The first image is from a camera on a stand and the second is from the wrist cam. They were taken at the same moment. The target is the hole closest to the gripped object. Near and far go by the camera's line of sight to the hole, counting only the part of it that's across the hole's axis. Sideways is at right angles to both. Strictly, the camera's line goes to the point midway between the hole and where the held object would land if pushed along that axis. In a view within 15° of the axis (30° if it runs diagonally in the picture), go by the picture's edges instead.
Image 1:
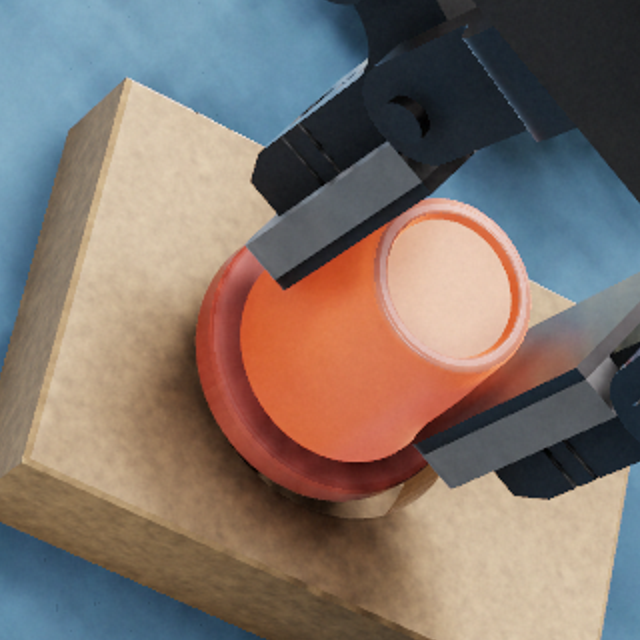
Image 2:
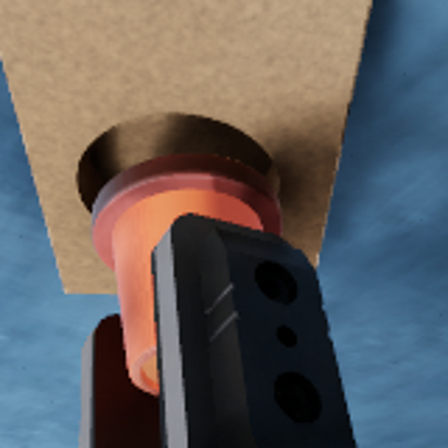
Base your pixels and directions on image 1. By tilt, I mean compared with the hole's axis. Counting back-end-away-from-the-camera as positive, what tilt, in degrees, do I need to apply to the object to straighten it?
5 degrees
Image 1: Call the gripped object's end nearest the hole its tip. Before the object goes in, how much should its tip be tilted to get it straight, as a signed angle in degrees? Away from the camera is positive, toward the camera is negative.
-5°
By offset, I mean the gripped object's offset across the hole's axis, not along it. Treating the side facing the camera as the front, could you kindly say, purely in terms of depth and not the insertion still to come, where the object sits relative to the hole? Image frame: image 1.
In front of it
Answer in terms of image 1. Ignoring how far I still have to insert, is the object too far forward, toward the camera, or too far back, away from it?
It's too far forward.
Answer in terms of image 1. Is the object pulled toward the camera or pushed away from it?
pulled
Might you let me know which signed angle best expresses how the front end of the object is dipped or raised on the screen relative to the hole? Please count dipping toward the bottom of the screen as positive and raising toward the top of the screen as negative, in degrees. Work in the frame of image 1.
-2°
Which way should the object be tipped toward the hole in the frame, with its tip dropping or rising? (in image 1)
dropping
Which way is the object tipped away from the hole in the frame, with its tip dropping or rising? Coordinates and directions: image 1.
rising
